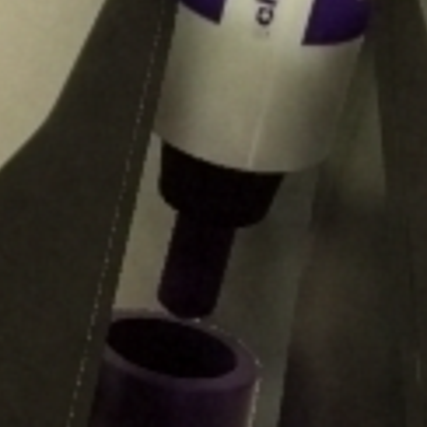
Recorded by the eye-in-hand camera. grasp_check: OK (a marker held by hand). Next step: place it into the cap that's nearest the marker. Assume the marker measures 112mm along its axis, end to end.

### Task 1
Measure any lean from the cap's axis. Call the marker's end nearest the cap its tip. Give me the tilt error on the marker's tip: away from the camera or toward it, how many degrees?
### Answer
Away from the camera, 10°
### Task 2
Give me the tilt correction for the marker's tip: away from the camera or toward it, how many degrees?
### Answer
Toward the camera, 10°
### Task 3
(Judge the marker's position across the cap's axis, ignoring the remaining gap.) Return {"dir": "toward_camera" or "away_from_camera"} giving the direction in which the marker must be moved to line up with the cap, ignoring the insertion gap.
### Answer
{"dir": "toward_camera"}
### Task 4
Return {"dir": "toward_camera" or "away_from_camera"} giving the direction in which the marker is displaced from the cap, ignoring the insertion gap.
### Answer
{"dir": "away_from_camera"}
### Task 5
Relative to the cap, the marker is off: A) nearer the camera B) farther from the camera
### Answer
B
